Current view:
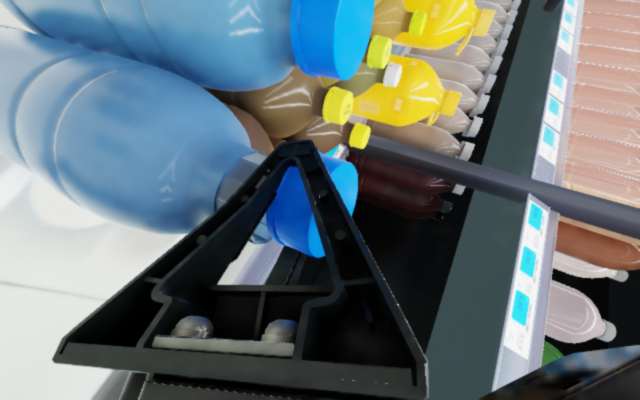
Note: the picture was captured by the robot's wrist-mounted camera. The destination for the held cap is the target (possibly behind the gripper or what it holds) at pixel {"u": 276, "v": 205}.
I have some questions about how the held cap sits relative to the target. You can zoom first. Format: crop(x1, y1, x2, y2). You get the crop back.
crop(180, 130, 340, 290)
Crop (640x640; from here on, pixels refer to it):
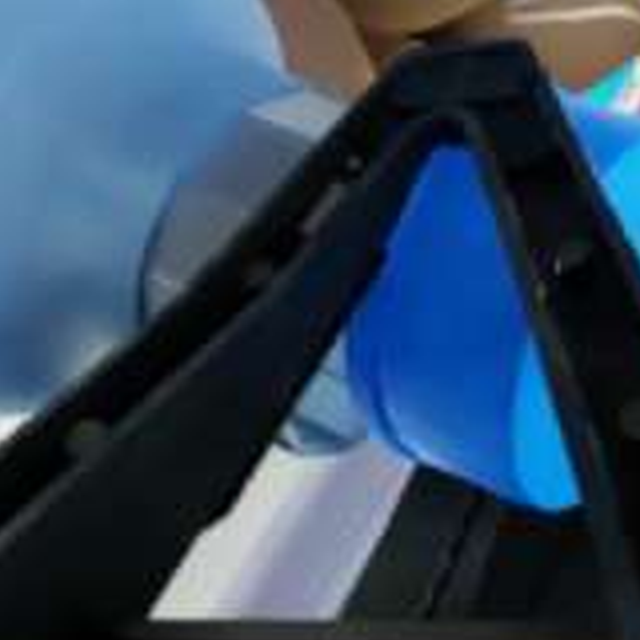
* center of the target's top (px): (385, 300)
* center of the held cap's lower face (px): (480, 270)
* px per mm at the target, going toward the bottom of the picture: 9.5
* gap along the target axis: 0.0056 m
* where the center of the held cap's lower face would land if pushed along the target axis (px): (438, 253)

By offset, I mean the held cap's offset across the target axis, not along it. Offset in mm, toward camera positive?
-6.9 mm

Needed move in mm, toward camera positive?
6.9 mm

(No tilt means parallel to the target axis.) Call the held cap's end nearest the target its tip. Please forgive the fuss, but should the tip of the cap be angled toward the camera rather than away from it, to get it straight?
Yes

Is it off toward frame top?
Yes

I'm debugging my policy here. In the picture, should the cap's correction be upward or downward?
Downward
